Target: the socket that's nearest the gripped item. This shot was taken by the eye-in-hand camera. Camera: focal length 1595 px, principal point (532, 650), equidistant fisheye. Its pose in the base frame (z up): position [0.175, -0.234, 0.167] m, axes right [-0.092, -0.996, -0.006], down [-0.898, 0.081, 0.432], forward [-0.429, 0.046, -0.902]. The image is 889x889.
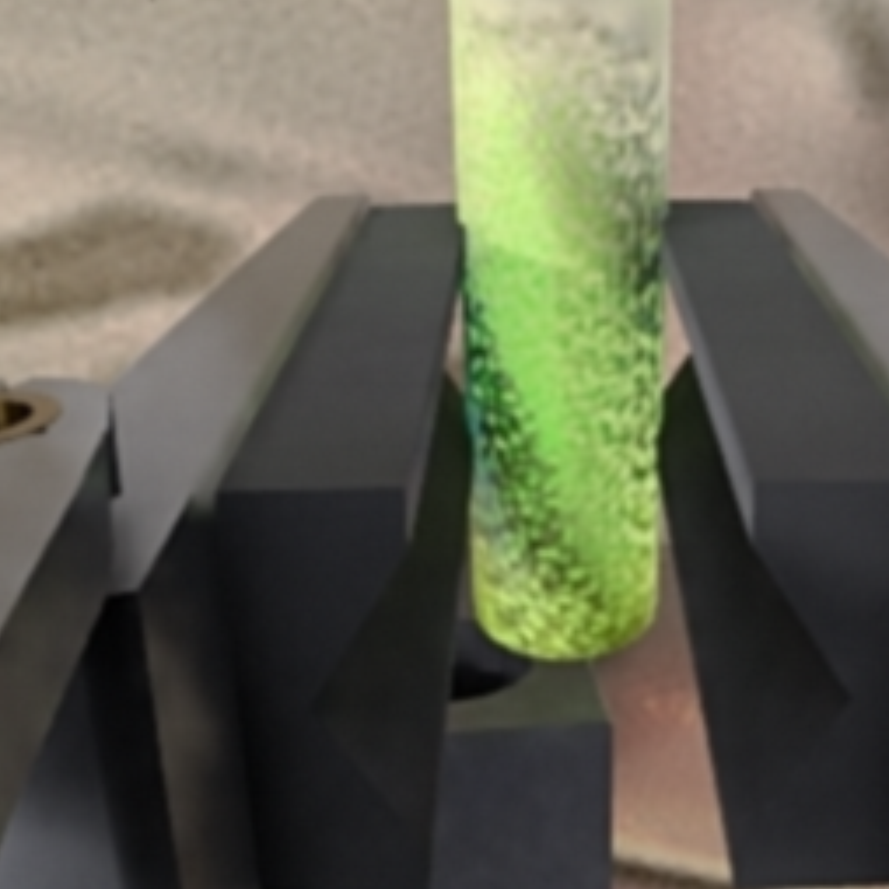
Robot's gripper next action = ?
Tilt the gripped item's back end 10° to the far side, pivoting on its leading end. Move the gripped item 10.9 mm left and 5.7 mm to the far side. Then guide it straight in.

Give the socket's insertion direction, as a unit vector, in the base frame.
[-1.00, 0.08, 0.00]

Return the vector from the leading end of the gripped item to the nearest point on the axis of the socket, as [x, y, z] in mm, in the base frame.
[0.9, 11.0, -5.3]

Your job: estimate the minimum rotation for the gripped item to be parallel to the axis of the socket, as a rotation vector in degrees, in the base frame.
[1, 10, 0]

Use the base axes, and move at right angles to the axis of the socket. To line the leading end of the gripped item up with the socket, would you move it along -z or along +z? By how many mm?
5.3 mm -z

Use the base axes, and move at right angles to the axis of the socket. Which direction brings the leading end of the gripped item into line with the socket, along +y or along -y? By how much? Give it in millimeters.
11.0 mm +y

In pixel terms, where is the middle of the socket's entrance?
(437, 658)

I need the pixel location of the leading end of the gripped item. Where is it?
(565, 611)

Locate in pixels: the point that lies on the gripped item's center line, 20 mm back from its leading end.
(563, 391)

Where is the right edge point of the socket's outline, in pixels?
(536, 655)

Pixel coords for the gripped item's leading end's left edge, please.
(474, 614)

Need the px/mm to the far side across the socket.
5.0

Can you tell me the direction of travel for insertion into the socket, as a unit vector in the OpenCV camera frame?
[0.01, 0.90, 0.43]

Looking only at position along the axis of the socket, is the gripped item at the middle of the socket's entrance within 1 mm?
No

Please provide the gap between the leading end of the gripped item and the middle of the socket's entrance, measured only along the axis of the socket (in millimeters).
6.7

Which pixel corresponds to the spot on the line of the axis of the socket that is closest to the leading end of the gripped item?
(434, 587)

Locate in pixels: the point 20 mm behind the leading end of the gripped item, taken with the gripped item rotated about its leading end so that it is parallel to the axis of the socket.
(564, 374)

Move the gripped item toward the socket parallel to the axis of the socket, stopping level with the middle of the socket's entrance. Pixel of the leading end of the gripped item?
(565, 684)
